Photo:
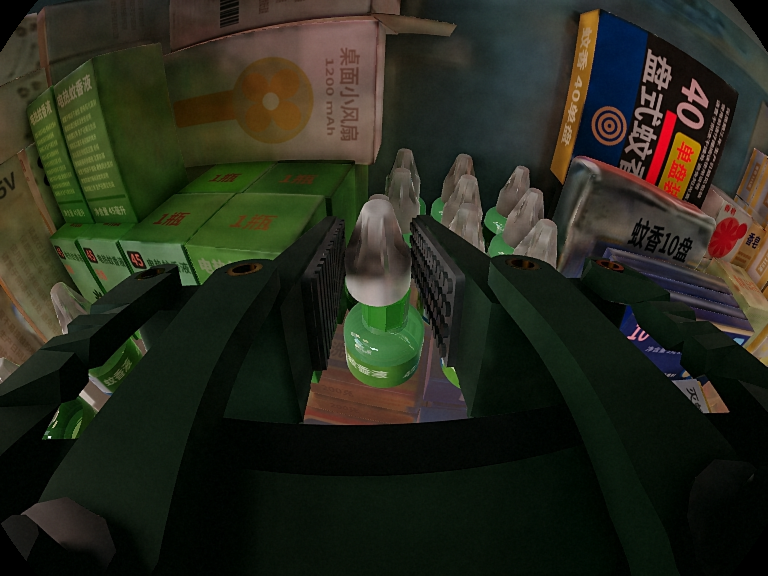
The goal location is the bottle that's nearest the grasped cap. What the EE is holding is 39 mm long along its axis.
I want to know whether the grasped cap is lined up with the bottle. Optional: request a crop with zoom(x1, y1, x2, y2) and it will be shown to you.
zoom(290, 180, 480, 370)
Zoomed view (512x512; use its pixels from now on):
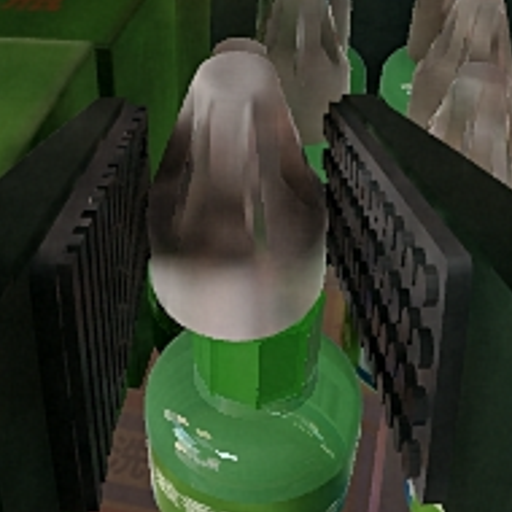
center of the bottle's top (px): (259, 293)
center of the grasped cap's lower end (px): (237, 269)
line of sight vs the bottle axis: 47 degrees
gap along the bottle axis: 5 mm
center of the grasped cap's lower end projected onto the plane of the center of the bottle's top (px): (237, 293)
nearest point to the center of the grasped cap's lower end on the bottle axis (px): (260, 269)
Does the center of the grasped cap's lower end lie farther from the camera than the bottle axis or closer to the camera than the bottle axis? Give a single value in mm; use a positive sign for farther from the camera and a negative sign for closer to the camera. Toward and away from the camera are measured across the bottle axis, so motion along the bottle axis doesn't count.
0
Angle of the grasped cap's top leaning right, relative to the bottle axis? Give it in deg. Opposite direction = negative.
-1
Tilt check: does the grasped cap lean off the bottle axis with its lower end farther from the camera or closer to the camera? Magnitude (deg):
10 degrees farther
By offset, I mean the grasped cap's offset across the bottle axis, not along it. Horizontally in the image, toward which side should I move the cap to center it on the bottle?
The right.
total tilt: 10 degrees
